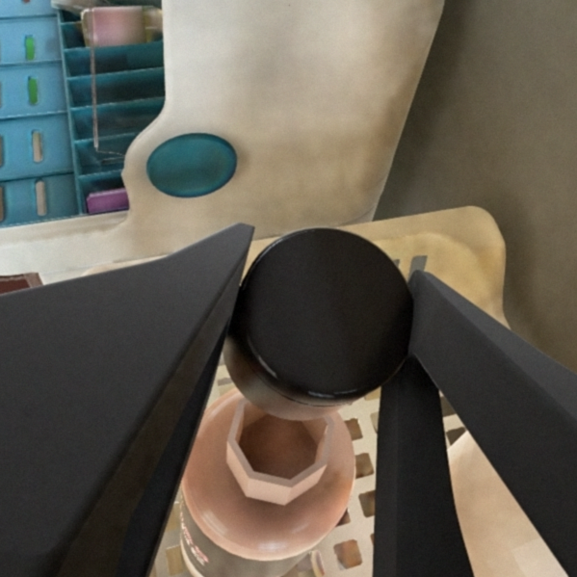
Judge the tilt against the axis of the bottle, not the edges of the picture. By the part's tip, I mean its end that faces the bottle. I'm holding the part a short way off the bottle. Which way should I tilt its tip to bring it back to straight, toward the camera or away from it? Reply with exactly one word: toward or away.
toward

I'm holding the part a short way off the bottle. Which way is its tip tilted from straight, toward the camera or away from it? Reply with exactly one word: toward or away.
away

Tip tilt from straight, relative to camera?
10° away from the camera.

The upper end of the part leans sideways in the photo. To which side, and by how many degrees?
Right, 7°

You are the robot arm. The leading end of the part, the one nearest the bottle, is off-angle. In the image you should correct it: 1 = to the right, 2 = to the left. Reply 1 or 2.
1

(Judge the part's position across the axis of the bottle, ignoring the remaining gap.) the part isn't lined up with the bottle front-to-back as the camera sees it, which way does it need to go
forward, toward the camera

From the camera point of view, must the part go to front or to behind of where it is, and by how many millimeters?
To front, 7.3 mm

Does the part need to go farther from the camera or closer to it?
Closer to the camera, by 7.3 mm.
